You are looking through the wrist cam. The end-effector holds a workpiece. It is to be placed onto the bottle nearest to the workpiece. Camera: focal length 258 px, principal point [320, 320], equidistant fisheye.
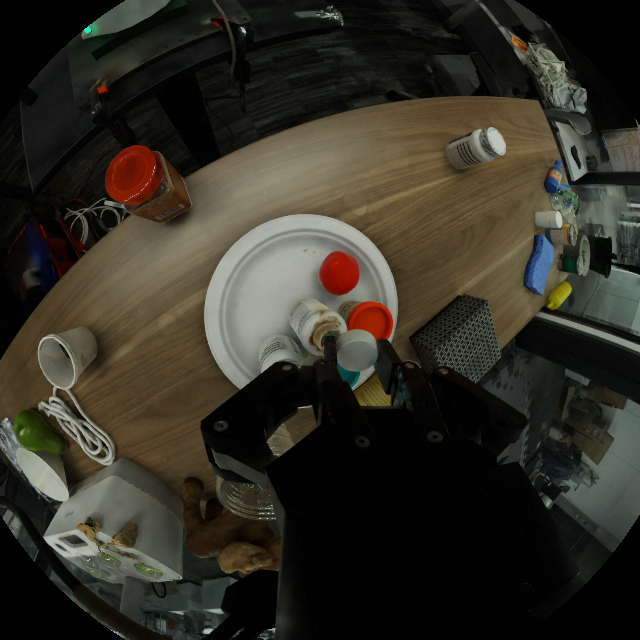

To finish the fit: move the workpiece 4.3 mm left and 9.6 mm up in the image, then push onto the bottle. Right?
Not yet. That move goes the wrong way. Tilt the workpiece's rear end 15 degrees right and 18 degrees up in the image, pivoting on its leading end. Move the workpiece 4.3 mm left and 9.6 mm down in the image. Then push it straight on.
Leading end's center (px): [355, 345]
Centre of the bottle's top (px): [332, 342]
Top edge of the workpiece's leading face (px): [357, 328]
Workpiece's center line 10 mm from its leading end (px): [357, 355]
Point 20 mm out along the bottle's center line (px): [340, 350]
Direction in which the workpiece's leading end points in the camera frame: [0.02, -0.54, 0.84]
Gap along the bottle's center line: 37.1 mm
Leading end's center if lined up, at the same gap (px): [349, 359]
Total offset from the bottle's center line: 10.5 mm
